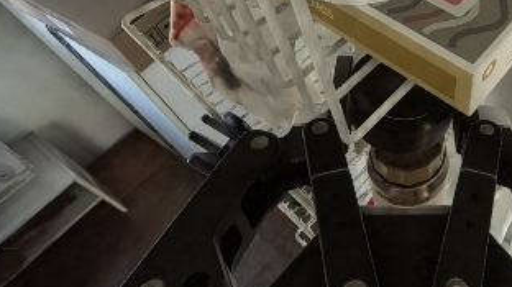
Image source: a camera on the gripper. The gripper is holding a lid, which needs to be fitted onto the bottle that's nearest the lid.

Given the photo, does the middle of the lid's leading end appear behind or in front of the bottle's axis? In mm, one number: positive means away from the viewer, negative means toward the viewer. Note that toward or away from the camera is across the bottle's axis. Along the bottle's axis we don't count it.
-4.9
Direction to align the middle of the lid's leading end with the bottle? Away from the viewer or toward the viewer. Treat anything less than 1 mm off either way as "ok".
away
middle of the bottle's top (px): (406, 136)
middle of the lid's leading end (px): (401, 108)
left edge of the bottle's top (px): (368, 140)
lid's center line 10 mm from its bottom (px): (402, 95)
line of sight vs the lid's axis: 33°
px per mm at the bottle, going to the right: 2.0
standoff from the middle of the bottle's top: 32.9 mm
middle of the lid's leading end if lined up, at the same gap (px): (404, 99)
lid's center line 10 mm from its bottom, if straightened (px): (400, 95)
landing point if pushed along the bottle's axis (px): (404, 145)
